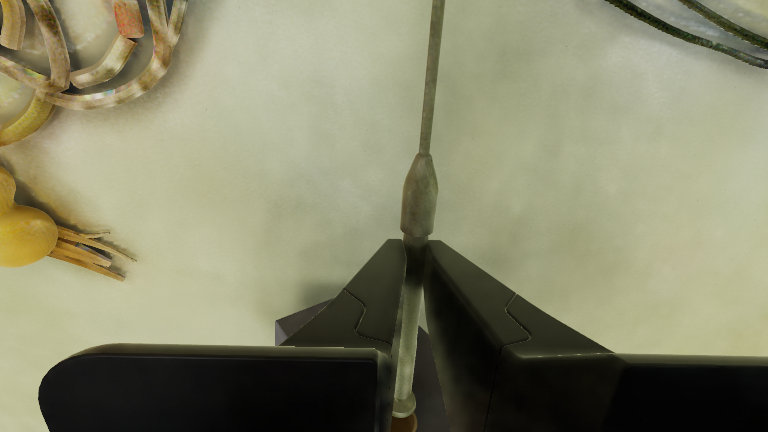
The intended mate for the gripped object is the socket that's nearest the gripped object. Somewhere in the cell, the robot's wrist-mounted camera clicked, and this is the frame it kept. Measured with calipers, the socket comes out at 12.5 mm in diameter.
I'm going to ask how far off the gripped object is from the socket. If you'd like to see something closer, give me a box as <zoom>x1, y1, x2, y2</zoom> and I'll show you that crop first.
<zoom>350, 302, 480, 432</zoom>
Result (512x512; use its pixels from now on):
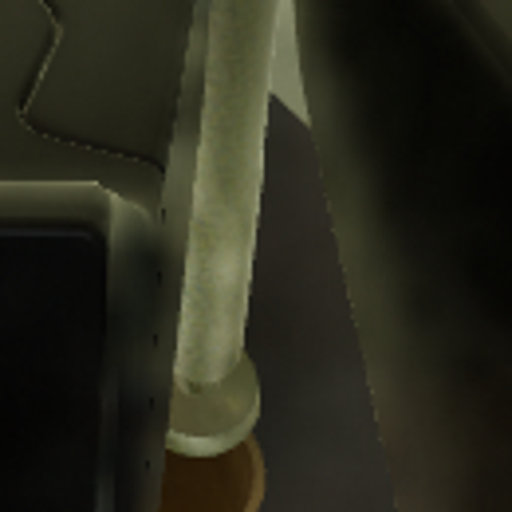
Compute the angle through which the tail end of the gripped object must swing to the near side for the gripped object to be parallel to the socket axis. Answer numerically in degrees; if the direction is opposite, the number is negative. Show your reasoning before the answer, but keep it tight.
Leading end at (194, 410)
30 mm back along its center line: (218, 161)
If it were straight, that would be at (252, 156)
The difference has a component of 12.7 px to the near side
At about 9.82 px/mm, that's 12.7 / 9.82 = 1.3 mm
Its tail end leans asin(1.3 / 30) = 2° that way, so its leading end points to the far side
Answer: -2
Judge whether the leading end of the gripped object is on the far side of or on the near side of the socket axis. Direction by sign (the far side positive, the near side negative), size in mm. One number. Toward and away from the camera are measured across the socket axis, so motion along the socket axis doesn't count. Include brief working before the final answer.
Leading end at (194, 410), socket at (179, 465)
Gap along the axis ≈ 1.2 mm
Pushed straight in, it lands at (192, 419)
Its miss has a component of 47.9 px to the far side
Scale that way ≈ 10.66 px/mm
Offset = 47.9 / 10.66 = 4.5 mm
Answer: 4.5
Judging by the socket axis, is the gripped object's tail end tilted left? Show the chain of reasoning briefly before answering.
Leading end at (194, 410)
30 mm back along its center line: (218, 161)
If it were straight, that would be at (252, 156)
The difference has a component of 31.9 px left
At about 13.42 px/mm, that's 31.9 / 13.42 = 2.4 mm
Its tail end leans asin(2.4 / 30) = 5° that way, so its leading end points right
Answer: yes
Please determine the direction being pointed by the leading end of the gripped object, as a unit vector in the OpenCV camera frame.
[-0.04, 0.86, 0.51]
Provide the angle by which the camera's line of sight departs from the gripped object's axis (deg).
35°
